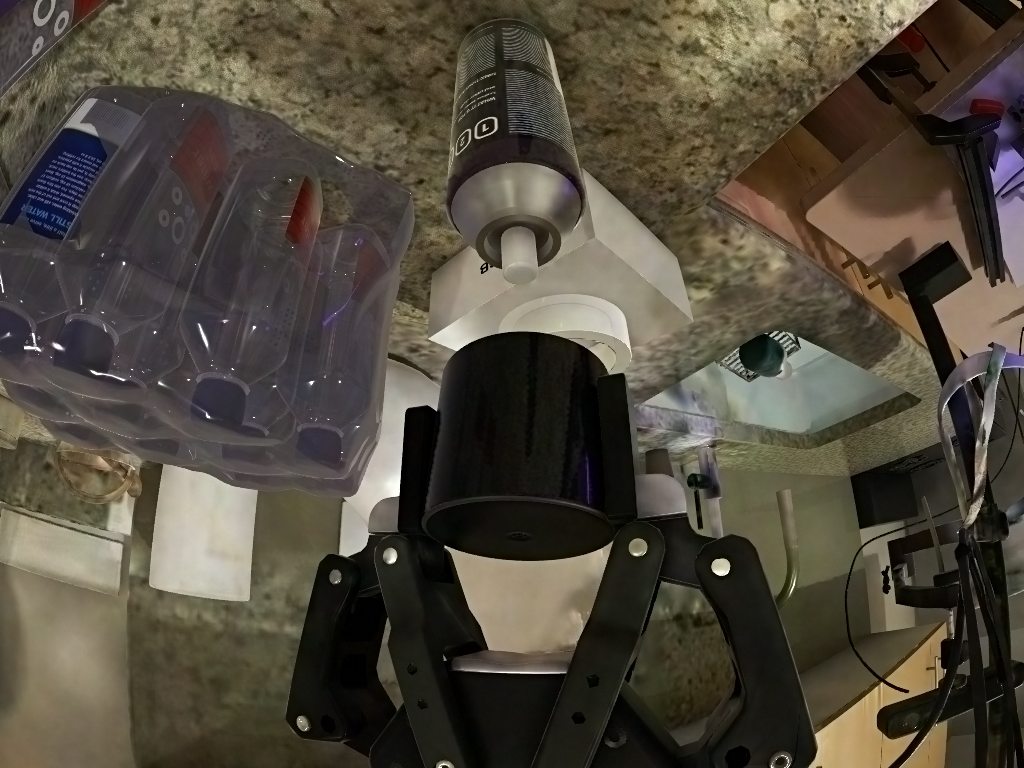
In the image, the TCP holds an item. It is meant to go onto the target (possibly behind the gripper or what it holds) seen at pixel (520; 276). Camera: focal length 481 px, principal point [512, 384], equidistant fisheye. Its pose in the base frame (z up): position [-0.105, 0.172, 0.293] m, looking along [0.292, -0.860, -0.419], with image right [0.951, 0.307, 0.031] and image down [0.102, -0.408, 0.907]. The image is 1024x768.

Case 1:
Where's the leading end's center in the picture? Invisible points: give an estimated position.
[526, 388]
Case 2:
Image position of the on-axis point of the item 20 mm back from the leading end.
[523, 444]
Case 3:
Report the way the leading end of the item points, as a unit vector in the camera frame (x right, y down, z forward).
[0.05, -0.80, 0.59]
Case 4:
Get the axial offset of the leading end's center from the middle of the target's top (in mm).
37.1
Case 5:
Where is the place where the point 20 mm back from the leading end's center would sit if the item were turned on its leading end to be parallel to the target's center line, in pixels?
[528, 450]
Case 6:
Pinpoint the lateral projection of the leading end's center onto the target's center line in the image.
[525, 376]
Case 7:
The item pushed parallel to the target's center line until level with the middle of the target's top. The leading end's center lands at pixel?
[521, 290]
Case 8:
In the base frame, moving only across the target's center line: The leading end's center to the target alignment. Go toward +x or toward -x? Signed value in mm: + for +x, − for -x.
-2.9
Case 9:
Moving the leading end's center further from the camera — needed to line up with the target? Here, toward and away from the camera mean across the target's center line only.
no
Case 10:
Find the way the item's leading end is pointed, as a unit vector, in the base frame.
[0.14, -0.17, -0.98]
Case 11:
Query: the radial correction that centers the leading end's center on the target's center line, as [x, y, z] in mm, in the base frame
[-2.9, 7.7, 0.0]
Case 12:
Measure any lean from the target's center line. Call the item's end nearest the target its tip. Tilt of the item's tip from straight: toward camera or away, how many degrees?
Away, 12°
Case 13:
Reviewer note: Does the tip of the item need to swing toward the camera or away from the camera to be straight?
The tip needs to swing 12° toward the camera.
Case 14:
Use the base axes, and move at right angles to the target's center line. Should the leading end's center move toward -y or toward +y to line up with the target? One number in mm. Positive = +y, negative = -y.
7.7
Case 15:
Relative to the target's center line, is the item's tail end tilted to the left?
yes
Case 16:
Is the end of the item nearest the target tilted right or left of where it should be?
right
